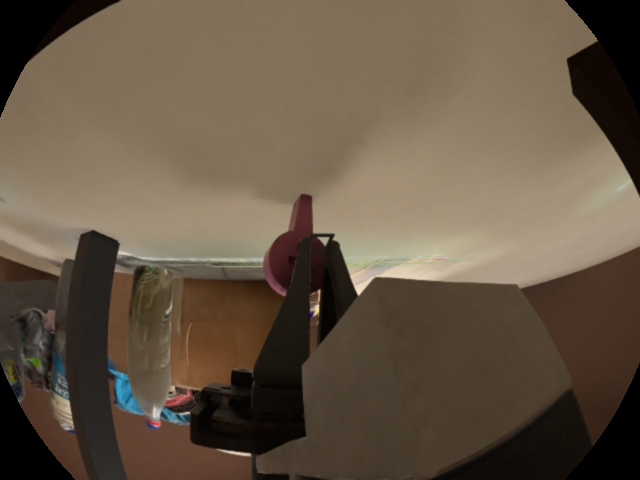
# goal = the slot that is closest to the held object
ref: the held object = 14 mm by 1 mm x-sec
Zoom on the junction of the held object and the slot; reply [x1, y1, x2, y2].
[260, 210, 360, 310]
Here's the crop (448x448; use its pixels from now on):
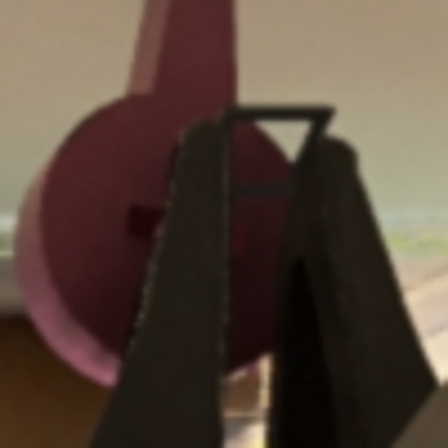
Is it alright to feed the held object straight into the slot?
No. Tilt the held object's tail end 11° to the right and 15° toward the bottom of the picture, pivoting on its leading end. Turn it 8° clockwise, as seen from its tail end. Move the held object 4.1 mm to the left and 2.7 mm toward the bottom of the picture. Then guide it straight in.
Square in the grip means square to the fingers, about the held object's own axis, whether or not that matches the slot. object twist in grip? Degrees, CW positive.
-10°
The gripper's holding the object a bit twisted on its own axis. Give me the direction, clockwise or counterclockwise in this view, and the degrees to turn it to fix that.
Clockwise, 10°
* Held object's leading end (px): (245, 193)
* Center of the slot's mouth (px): (186, 230)
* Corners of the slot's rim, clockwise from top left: (128, 203), (244, 225), (242, 255), (125, 234)
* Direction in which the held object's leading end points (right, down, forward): [-0.23, 0.57, 0.79]
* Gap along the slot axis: 11.1 mm
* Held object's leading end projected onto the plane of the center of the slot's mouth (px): (213, 214)
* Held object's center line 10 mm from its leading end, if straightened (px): (278, 171)
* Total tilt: 19°
